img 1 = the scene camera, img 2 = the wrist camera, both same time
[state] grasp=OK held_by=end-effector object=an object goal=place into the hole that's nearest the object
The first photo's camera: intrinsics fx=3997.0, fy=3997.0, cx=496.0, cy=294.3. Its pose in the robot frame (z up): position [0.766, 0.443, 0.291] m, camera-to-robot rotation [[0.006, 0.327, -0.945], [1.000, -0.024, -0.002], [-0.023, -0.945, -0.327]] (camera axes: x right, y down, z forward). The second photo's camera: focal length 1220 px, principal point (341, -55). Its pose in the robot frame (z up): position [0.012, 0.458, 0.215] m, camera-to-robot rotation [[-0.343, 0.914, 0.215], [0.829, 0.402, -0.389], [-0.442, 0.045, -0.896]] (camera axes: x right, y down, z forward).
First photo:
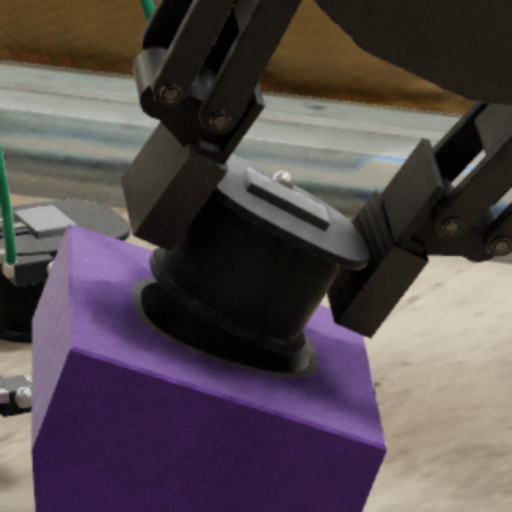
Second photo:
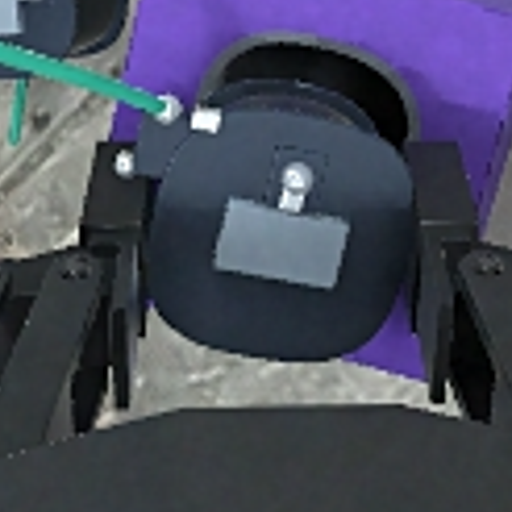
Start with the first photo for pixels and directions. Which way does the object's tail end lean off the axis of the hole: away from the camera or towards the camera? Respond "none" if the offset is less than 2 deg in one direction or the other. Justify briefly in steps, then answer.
If it were straight, the object would be seen about 71° from end-on
It's seen about 75° from end-on
Its tail end leans 75 - 71 = 4° away from the camera, so its leading end points towards the camera
Answer: Away

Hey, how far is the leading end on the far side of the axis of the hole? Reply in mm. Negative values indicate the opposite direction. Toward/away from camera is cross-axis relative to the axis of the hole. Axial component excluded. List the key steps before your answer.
The first photo: leading end at (224, 304), hole at (224, 326)
The second photo: leading end at (276, 179), hole at (301, 145)
Let g be the gap along the axis, d the offset away from the first photo's camera, and s the offset to the right in the first photo
s ≈ -1.4 mm
In the first photo it looks 3.7 mm out along the axis: 0.94 g + 0.33 d = 3.7
In the second photo it looks 6.0 mm out along the axis: 0.37 g - 0.92 d + 0.09 s = 6.0
Solving: g = 5.5 mm, d = -4.4 mm
Answer: -4.4

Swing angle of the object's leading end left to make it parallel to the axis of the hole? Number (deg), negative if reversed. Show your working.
Leading end at (224, 304)
50 mm back along its center line: (362, 68)
If it were straight, that would be at (321, 54)
The difference has a component of 42.8 px right
At about 5.67 px/mm, that's 42.8 / 5.67 = 7.5 mm
Its tail end leans asin(7.5 / 50) = 9° that way, so its leading end points left
Answer: -9

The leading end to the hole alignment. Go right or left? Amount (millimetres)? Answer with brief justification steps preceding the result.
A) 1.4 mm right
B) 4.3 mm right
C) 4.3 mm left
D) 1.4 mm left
Leading end at (224, 304), hole at (224, 326)
Gap along the axis ≈ 5.5 mm
Pushed straight in, it lands at (214, 331)
Its miss has a component of 8.0 px left
Scale that way ≈ 5.54 px/mm
Offset = 8.0 / 5.54 = 1.4 mm
Answer: A
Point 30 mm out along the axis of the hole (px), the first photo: (282, 179)
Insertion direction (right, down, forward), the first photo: [-0.36, 0.88, 0.30]
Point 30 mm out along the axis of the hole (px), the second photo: (273, 227)
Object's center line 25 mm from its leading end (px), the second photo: (282, 251)
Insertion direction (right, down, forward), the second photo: [0.09, -0.20, 0.98]
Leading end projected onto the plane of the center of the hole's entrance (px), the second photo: (282, 166)

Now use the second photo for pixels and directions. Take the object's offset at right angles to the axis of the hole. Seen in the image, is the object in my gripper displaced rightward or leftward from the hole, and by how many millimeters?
Leftward, 1.8 mm

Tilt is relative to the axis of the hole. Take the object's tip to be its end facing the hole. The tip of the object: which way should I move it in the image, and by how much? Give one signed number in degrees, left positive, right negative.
-9°

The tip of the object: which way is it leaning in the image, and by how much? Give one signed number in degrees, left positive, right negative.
9°
